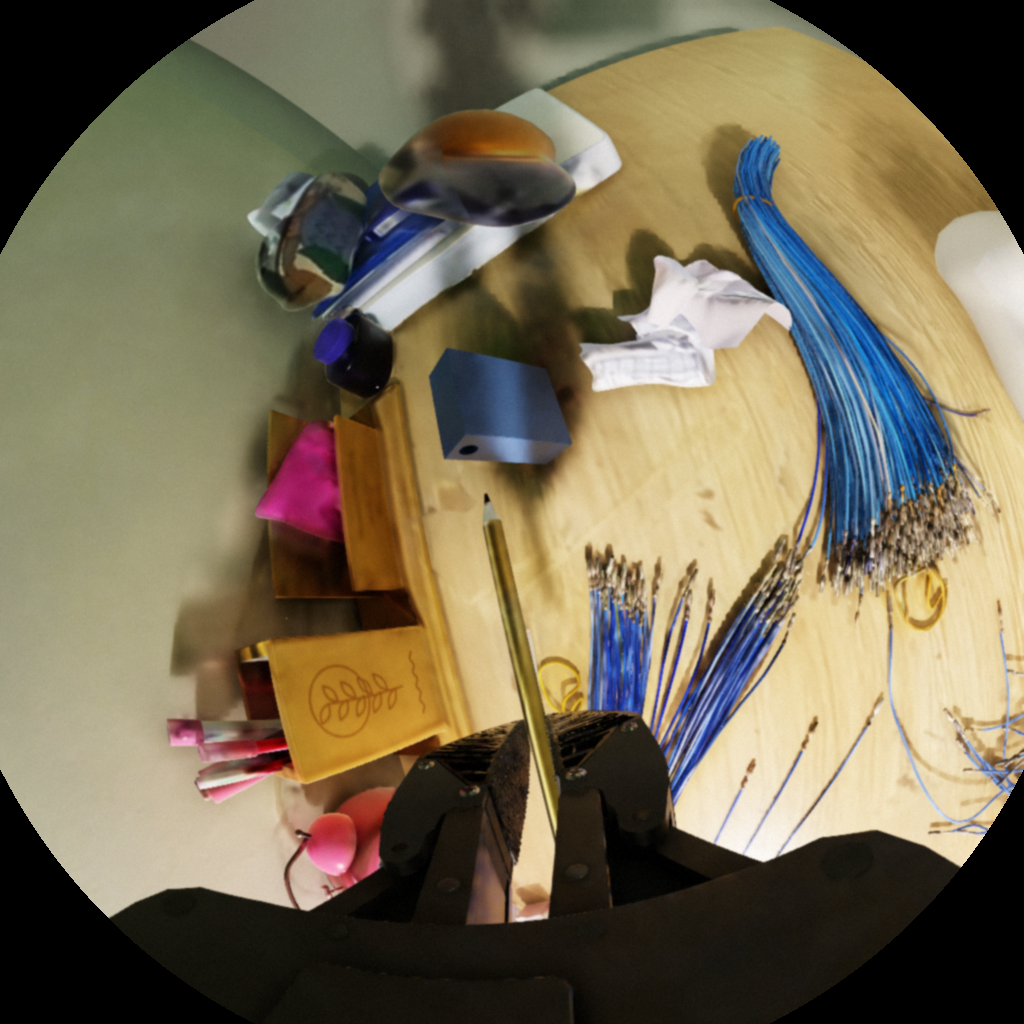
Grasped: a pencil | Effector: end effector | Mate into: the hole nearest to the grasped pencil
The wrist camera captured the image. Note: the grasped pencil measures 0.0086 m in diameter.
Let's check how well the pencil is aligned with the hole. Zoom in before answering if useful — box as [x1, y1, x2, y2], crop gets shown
[400, 390, 570, 560]
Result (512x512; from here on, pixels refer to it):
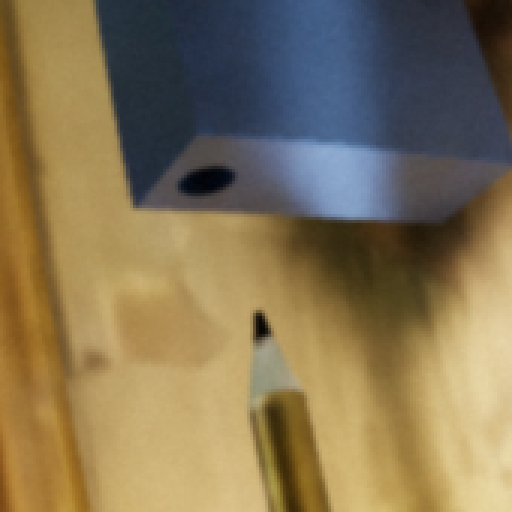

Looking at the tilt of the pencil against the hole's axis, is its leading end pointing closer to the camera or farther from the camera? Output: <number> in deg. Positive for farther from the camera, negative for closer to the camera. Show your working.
If it were straight, the pencil would be seen about 70° from end-on
It's seen about 65° from end-on
Its back end leans 70 - 65 = 5° closer to the camera, so its leading end points farther from the camera
=> 5

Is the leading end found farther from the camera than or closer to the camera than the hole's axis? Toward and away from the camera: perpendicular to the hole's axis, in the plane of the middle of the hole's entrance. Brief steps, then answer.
Leading end at (257, 310), hole at (206, 181)
Gap along the axis ≈ 25.7 mm
Pushed straight in, it lands at (222, 159)
Its miss has a component of 17.4 px closer to the camera
Scale that way ≈ 2.9 px/mm
Offset = 17.4 / 2.9 = 6.0 mm
=> closer

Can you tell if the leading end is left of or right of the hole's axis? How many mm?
3.2 mm right
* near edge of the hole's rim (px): (203, 167)
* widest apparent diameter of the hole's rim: 58 px
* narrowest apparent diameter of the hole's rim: 27 px
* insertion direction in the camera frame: [-0.24, -0.93, 0.29]
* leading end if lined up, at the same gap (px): (239, 328)
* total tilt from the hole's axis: 5 degrees
